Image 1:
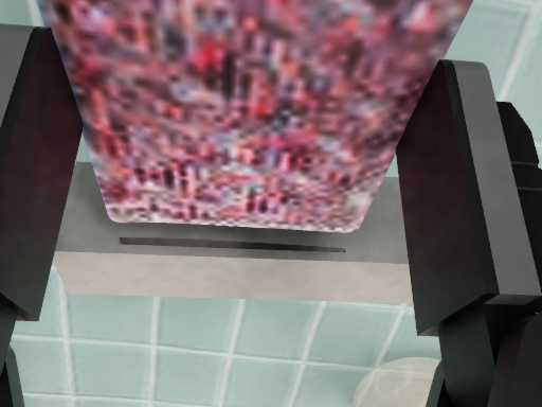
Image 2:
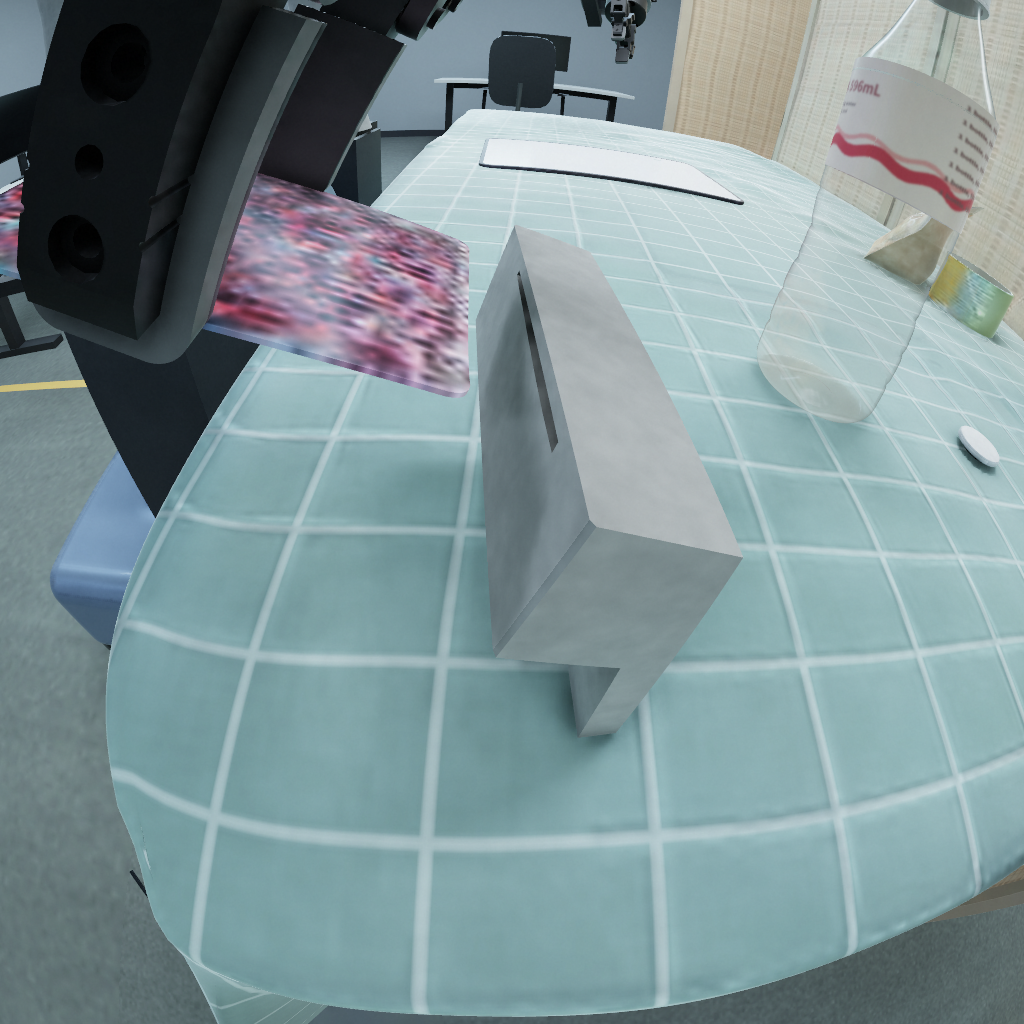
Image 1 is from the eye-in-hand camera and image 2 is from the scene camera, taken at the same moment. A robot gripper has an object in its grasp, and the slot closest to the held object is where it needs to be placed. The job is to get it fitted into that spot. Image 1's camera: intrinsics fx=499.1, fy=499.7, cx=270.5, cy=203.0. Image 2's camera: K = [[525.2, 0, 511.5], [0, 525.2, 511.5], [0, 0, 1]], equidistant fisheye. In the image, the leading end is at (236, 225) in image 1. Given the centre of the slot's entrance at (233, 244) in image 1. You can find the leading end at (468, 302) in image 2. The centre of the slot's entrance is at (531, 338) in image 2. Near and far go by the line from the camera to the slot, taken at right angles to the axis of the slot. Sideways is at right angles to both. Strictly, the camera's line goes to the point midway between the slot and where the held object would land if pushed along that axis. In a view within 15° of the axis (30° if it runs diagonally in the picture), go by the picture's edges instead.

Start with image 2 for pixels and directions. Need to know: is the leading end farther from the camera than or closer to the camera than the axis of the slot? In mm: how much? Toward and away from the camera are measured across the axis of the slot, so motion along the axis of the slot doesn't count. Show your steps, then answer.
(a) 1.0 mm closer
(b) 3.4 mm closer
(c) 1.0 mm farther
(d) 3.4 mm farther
Image 2: leading end at (468, 302), slot at (531, 338)
Image 1: leading end at (236, 225), slot at (233, 244)
Let g be the gap along the axis, d the offset away from image 2's camera, and s the offset downward in image 2
s ≈ -2.7 mm
In image 2 it looks 11.5 mm out along the axis: 0.96 g + 0.27 d = 11.5
In image 1 it looks 0.3 mm across the axis (right is positive): 0.9 d - 0.43 s = 0.3
Solving: g = 12.2 mm, d = -1.0 mm
So: a

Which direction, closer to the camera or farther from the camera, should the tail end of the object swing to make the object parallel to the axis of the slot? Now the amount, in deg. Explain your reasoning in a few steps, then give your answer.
If it were straight, the object would be seen about 82° from end-on
It's seen about 80° from end-on
Its tail end leans 82 - 80 = 2° closer to the camera, so its leading end points farther from the camera
So: 2 deg farther

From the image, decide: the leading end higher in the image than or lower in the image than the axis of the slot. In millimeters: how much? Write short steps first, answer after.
Leading end at (468, 302), slot at (531, 338)
Gap along the axis ≈ 12.2 mm
Pushed straight in, it lands at (537, 323)
Its miss has a component of 15.4 px up in the image
Scale that way ≈ 5.82 px/mm
Offset = 15.4 / 5.82 = 2.6 mm
So: 2.6 mm higher

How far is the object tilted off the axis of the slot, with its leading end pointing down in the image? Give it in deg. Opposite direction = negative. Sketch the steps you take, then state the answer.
Leading end at (468, 302)
50 mm back along its center line: (181, 213)
If it were straight, that would be at (177, 241)
The difference has a component of 27.4 px up in the image
At about 6.16 px/mm, that's 27.4 / 6.16 = 4.4 mm
Its tail end leans asin(4.4 / 50) = 5° that way, so its leading end points down in the image
So: 5
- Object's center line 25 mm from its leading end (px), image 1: (240, 160)
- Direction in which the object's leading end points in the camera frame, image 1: [-0.09, 0.54, 0.84]
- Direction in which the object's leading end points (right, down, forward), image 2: [0.89, 0.26, 0.38]
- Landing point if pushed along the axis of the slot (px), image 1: (234, 253)

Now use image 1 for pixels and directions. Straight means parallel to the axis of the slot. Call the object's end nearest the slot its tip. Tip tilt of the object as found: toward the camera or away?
As found, the tip is tilted 5° away from the camera.

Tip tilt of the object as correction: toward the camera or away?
As correction, the tip should be tilted 5° toward the camera.
